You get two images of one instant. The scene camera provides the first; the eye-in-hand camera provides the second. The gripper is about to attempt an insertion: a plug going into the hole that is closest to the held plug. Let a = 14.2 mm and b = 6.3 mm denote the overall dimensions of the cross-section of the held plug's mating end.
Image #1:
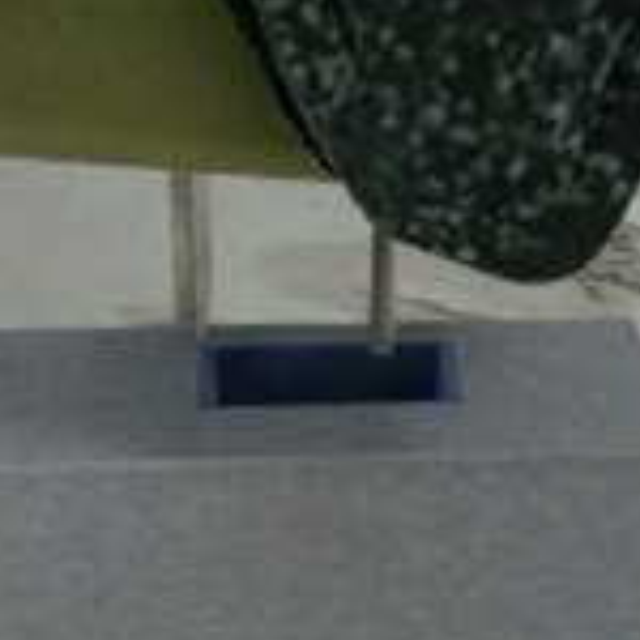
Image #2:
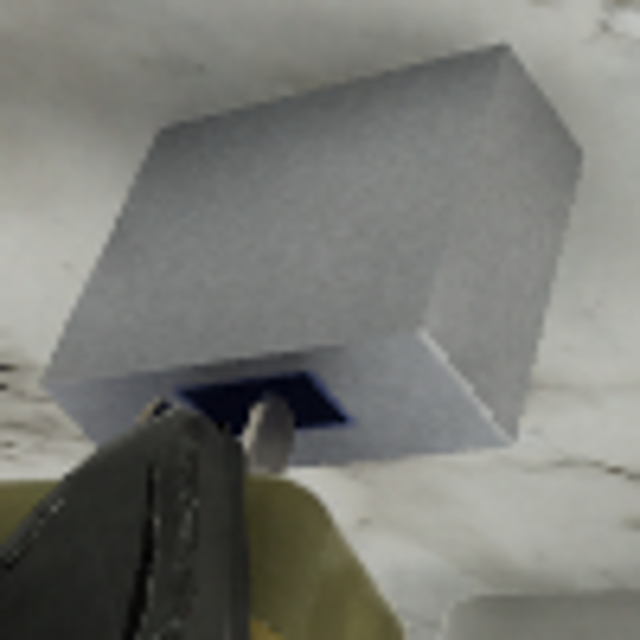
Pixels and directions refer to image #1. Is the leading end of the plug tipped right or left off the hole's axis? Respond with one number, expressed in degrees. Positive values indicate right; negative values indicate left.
-2
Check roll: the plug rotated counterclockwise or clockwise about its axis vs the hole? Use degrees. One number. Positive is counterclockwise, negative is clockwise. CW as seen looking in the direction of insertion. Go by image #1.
-8
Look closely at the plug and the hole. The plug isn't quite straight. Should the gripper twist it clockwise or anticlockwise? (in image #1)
anticlockwise
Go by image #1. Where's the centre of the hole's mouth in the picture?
(328,373)
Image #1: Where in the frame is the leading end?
(288,337)
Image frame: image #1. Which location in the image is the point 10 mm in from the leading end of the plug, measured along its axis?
(289,201)
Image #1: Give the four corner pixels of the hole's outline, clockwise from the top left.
(215,348), (438,343), (447,400), (210,406)
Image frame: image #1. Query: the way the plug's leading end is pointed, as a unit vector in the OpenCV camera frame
[-0.07, 0.85, 0.53]
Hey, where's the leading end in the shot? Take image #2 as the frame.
(224,407)
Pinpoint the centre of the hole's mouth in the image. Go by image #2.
(263,406)
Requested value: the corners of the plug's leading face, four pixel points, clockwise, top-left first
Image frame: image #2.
(150,393), (276,386), (299,422), (174,427)
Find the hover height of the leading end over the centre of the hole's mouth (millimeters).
1.6 mm
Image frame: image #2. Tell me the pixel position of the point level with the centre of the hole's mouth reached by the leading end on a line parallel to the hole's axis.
(229,394)
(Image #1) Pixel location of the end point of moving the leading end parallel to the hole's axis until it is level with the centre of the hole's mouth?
(289,357)
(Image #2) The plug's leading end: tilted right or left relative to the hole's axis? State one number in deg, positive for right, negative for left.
-1
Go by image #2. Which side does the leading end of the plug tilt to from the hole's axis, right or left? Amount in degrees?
Left, 1°
